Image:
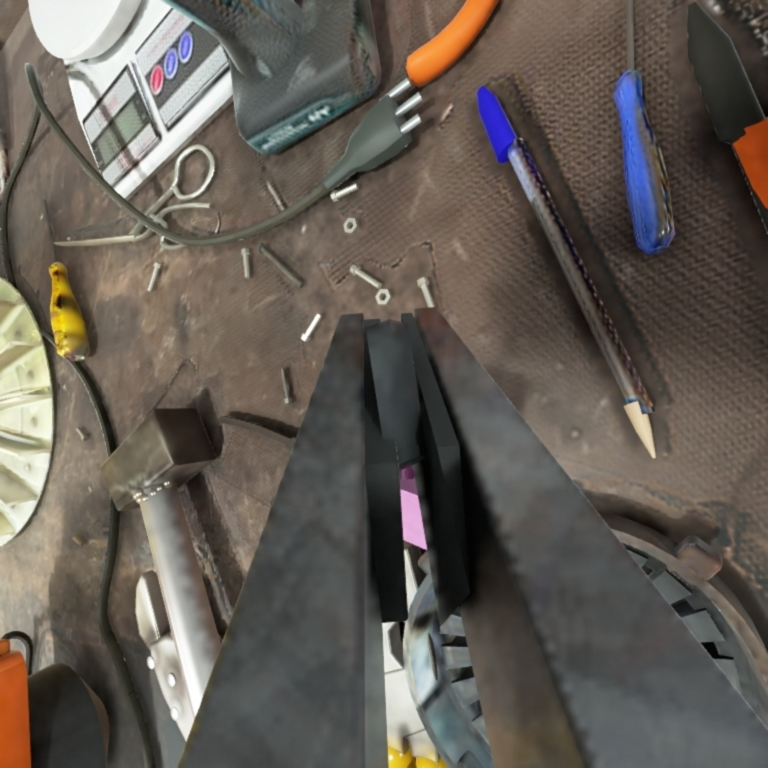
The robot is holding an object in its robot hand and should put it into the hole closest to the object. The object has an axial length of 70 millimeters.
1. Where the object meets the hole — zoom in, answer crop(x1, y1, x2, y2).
crop(290, 360, 480, 550)
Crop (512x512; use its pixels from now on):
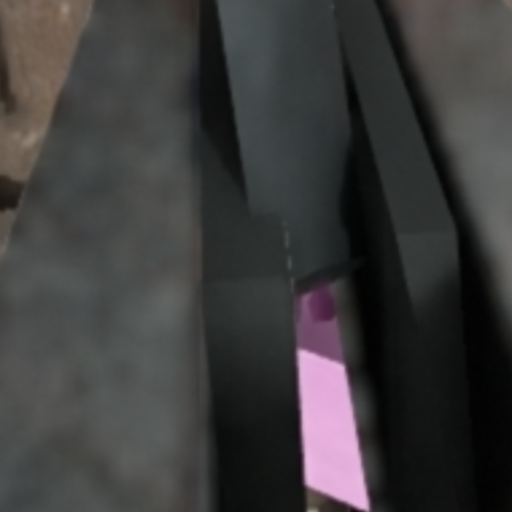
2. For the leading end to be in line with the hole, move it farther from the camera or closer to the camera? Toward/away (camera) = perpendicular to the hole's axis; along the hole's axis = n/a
Farther
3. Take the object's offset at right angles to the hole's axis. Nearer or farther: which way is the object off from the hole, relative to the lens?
Nearer
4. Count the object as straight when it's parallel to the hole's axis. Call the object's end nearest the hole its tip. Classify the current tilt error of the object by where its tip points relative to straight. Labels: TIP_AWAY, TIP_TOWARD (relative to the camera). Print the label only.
TIP_AWAY
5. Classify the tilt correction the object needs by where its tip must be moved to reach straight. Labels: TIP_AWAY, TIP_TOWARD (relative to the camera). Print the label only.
TIP_TOWARD
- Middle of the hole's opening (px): [327, 300]
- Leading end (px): [295, 316]
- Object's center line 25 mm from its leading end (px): [287, 232]
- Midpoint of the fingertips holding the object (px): [275, 33]
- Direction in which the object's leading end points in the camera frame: [0.06, 0.48, 0.88]
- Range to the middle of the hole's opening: 11.2 cm
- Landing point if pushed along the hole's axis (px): [296, 323]
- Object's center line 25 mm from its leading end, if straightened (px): [279, 124]
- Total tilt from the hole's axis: 25.5°
